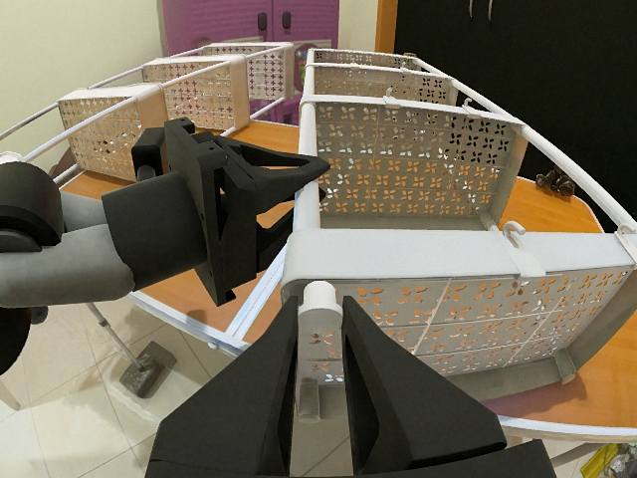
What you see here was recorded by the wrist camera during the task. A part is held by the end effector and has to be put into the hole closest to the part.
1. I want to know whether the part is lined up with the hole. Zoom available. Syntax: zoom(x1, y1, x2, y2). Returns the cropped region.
zoom(260, 240, 360, 340)
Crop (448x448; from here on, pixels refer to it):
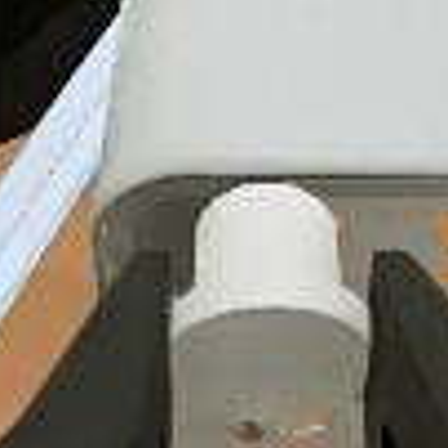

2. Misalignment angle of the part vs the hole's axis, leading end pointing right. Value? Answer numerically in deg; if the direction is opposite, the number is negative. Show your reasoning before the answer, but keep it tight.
Leading end at (266,225)
10 mm back along its center line: (268,313)
If it were straight, that would be at (268,312)
The difference has a component of 0.4 px left
At about 11.33 px/mm, that's 0.4 / 11.33 = 0.0 mm
Its back end leans asin(0.0 / 10) = 0° that way
So: 0

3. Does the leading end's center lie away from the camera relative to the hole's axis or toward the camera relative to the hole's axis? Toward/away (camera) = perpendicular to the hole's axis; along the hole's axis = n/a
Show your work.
Leading end at (266,225), hole at (196,243)
Gap along the axis ≈ 2.6 mm
Pushed straight in, it lands at (265,203)
Its miss has a component of 40.0 px toward the camera
Scale that way ≈ 6.72 px/mm
Offset = 40.0 / 6.72 = 6.0 mm
So: Toward

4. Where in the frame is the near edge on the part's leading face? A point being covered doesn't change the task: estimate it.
(267,178)

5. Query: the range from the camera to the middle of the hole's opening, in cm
13.7 cm

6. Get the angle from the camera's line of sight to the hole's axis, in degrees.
51°

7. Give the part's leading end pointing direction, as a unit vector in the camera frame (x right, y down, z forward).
[-0.01, -0.67, 0.75]

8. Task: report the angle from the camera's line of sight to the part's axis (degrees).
51°

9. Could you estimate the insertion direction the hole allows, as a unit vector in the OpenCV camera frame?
[-0.02, -0.66, 0.75]

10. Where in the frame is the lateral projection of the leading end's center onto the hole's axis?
(196,264)
